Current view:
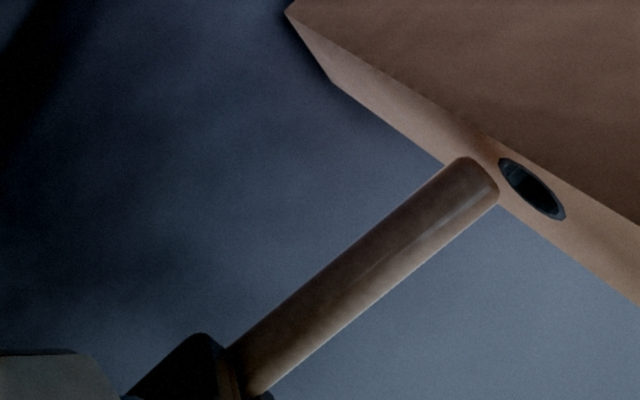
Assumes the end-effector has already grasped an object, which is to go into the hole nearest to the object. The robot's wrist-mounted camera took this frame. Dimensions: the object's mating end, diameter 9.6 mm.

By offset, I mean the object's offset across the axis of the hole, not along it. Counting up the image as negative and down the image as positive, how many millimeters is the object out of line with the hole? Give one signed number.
-6.4 mm

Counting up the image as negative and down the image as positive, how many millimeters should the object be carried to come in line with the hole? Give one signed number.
+6.4 mm

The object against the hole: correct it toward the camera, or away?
toward the camera

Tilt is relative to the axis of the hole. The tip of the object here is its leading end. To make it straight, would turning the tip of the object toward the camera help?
No

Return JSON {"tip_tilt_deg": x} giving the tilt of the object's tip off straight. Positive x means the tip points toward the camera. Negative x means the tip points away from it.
{"tip_tilt_deg": 2.3}

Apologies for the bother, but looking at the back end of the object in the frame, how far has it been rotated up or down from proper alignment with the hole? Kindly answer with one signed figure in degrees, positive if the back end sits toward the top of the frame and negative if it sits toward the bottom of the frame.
+2.8°

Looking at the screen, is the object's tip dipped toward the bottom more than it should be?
Yes

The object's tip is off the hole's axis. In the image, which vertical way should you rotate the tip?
Up
